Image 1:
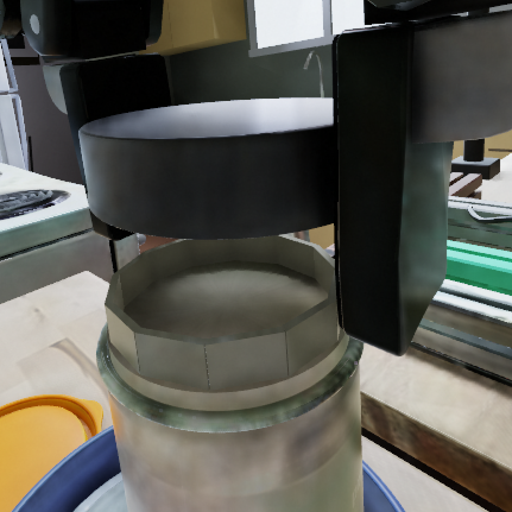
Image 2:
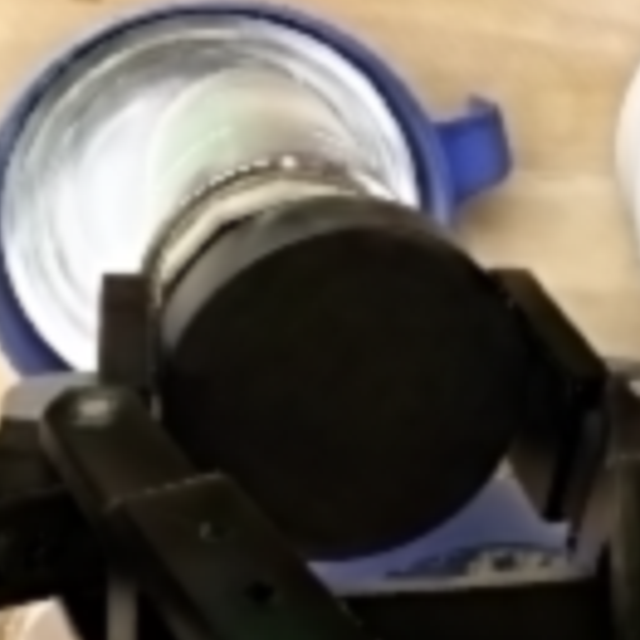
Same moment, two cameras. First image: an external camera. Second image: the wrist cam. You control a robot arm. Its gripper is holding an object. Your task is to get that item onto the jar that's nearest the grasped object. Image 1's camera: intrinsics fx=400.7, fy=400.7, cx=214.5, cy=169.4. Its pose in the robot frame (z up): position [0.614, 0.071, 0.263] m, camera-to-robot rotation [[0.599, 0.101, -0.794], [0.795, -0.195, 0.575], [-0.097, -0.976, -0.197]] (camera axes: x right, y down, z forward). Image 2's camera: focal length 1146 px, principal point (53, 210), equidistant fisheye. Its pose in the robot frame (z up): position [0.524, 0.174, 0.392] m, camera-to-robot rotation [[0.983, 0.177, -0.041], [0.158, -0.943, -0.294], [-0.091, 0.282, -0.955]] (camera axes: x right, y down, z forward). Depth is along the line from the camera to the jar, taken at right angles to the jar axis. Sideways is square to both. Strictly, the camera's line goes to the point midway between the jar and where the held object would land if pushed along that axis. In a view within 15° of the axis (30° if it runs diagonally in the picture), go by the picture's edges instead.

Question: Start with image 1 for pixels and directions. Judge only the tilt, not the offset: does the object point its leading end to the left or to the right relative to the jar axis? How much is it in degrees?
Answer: left, 1 degree
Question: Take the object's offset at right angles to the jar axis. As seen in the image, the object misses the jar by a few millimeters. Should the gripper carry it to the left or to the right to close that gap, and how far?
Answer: To the left, 4 mm
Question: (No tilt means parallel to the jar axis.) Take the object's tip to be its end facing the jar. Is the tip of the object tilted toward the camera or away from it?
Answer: away
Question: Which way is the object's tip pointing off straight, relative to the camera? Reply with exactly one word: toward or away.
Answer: away
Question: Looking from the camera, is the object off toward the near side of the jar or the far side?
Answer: Near side
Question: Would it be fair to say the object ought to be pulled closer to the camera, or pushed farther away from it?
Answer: pushed
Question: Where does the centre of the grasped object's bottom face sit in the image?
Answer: (233, 181)
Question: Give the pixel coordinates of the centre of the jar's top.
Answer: (222, 271)
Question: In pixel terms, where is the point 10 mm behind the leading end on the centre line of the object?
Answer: (230, 126)
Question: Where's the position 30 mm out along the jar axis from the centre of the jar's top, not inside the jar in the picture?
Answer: (206, 112)
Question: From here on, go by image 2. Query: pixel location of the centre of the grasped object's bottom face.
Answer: (331, 366)
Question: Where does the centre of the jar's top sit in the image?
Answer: (294, 329)
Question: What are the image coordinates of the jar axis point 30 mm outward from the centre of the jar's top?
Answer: (318, 417)
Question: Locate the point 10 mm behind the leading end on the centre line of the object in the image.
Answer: (345, 398)
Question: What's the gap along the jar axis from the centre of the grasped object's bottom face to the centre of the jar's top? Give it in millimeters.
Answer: 17 mm
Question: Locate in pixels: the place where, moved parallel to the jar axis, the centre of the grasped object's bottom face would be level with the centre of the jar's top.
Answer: (316, 319)
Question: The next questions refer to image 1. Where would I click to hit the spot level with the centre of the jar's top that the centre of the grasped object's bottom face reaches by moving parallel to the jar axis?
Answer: (241, 271)
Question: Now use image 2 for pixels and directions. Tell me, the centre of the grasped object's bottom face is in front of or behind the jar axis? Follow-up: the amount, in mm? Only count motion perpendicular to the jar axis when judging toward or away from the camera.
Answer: in front, 1 mm
